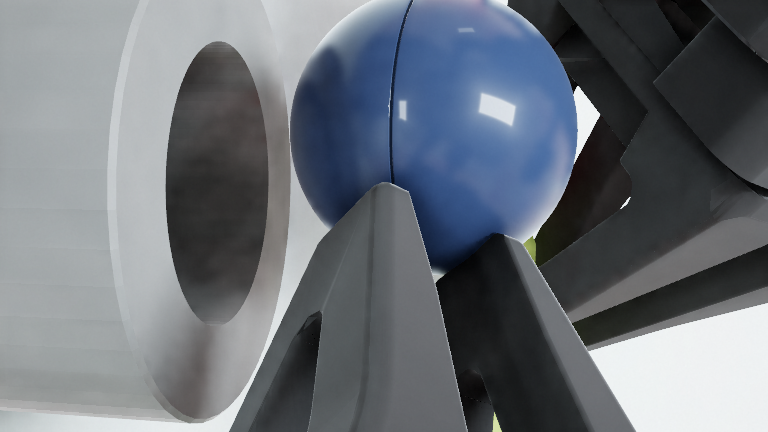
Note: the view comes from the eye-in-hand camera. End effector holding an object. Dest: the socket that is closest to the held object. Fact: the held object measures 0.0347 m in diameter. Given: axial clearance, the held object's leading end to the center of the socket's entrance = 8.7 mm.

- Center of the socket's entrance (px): (224, 184)
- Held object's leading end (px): (301, 132)
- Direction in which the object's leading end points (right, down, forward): [-0.95, -0.03, 0.30]
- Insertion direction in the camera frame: [-0.98, -0.02, 0.19]
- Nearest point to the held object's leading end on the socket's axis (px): (291, 185)
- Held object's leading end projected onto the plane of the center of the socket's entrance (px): (236, 132)

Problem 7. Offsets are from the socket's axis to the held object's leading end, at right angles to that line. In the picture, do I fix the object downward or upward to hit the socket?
Fix it downward in the picture.

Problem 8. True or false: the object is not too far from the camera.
False

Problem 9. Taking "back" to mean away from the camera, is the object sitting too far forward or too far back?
too far back

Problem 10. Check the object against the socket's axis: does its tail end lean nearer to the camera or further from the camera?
Nearer
